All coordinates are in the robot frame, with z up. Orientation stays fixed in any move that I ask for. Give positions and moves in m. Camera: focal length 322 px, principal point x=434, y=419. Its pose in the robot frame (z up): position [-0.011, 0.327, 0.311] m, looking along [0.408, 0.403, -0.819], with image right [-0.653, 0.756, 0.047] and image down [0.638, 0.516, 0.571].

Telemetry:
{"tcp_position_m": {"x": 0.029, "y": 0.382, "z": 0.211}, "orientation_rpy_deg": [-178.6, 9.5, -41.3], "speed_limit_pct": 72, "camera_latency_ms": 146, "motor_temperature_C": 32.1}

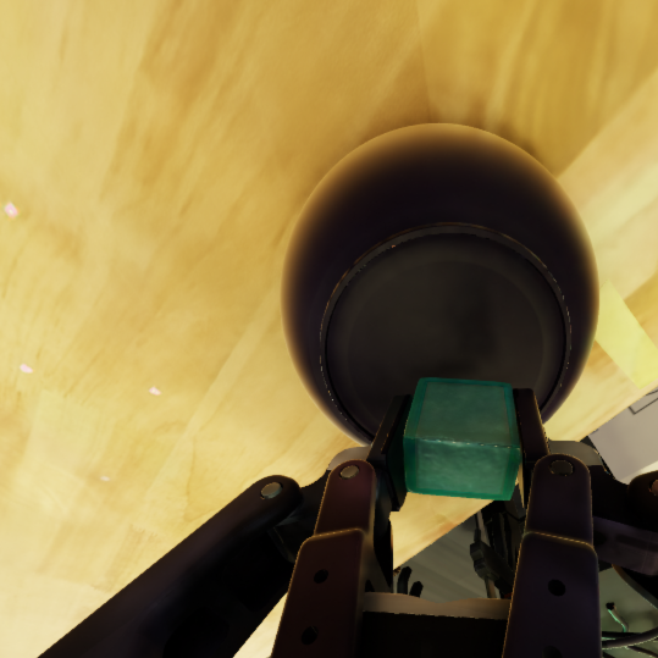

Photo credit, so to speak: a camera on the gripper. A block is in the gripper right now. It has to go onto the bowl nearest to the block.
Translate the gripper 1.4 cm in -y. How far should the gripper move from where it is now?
{"x": 0.000, "y": -0.014, "z": 0.000}
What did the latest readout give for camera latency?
146 ms
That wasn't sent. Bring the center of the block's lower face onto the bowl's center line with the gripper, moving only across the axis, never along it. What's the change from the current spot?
{"x": -0.001, "y": -0.008, "z": 0.000}
